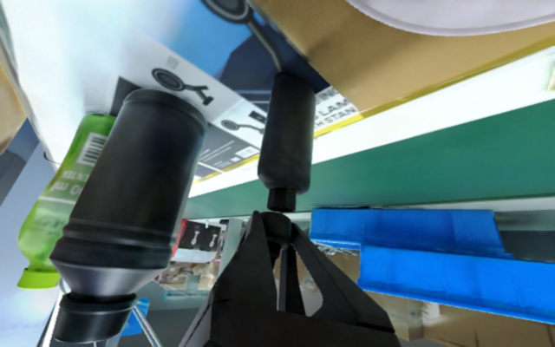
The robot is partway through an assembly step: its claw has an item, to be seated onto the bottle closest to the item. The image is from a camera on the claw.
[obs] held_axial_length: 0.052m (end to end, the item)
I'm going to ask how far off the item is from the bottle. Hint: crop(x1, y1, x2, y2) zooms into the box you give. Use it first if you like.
crop(210, 170, 310, 270)
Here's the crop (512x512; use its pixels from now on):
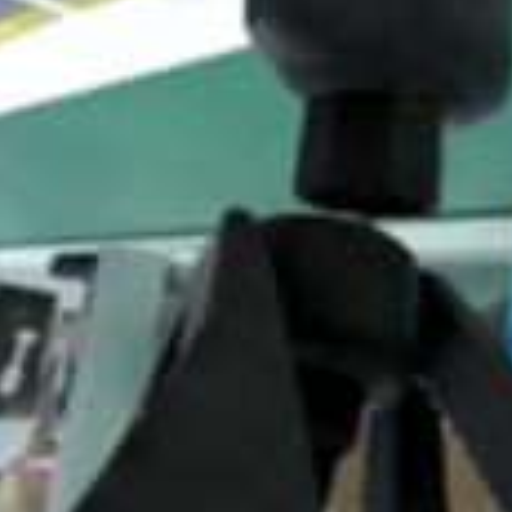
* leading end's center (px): [322, 261]
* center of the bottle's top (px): [366, 205]
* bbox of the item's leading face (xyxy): [227, 211, 418, 305]
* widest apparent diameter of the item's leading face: 193 px
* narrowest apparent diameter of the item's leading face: 92 px
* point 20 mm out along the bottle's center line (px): [347, 355]
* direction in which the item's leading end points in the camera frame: [0.10, -0.75, 0.65]
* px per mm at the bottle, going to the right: 7.2
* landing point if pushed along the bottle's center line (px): [330, 200]
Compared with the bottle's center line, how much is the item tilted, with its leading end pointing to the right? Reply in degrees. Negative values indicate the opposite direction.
-1
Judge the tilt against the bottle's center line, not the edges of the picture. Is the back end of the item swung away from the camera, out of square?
No
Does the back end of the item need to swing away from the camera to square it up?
Yes
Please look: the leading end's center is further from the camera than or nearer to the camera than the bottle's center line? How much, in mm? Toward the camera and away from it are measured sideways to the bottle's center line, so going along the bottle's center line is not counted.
Unclear from this view: probably between 7 mm nearer and 7 mm further. I'd look again from closer, or from another side.
